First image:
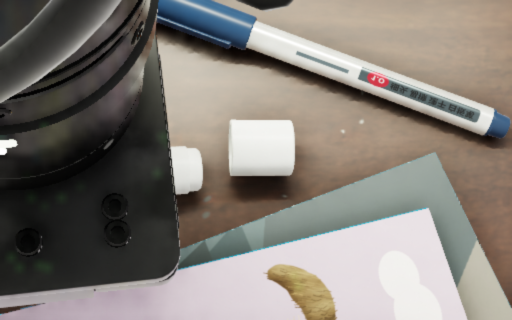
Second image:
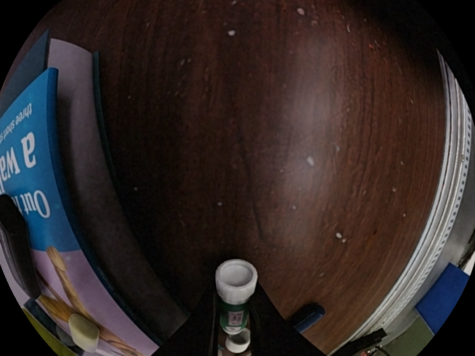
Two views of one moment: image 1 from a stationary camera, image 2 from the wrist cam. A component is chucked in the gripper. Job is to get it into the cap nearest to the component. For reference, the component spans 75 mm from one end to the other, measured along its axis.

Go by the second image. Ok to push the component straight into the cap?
No. Tilt the component's back end 3° right and 10° farther from the camera, pivoting on its leading end. Shift the component 7 mm right and 1 mm closer to the camera. Then slide it straight in.
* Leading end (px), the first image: (198, 169)
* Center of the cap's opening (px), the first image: (230, 147)
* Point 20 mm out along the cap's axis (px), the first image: (172, 148)
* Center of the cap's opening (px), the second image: (239, 335)
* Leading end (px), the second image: (232, 326)
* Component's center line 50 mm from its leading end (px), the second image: (234, 298)
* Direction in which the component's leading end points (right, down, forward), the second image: [-0.04, 0.93, 0.37]
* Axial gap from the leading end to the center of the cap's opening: 11 mm
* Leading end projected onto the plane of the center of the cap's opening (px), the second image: (231, 331)
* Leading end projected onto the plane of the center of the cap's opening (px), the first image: (230, 169)
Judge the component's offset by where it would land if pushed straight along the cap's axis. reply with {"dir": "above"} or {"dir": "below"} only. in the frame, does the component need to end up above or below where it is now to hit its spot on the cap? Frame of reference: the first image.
{"dir": "above"}
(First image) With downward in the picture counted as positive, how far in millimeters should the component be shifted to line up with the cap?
-7 mm
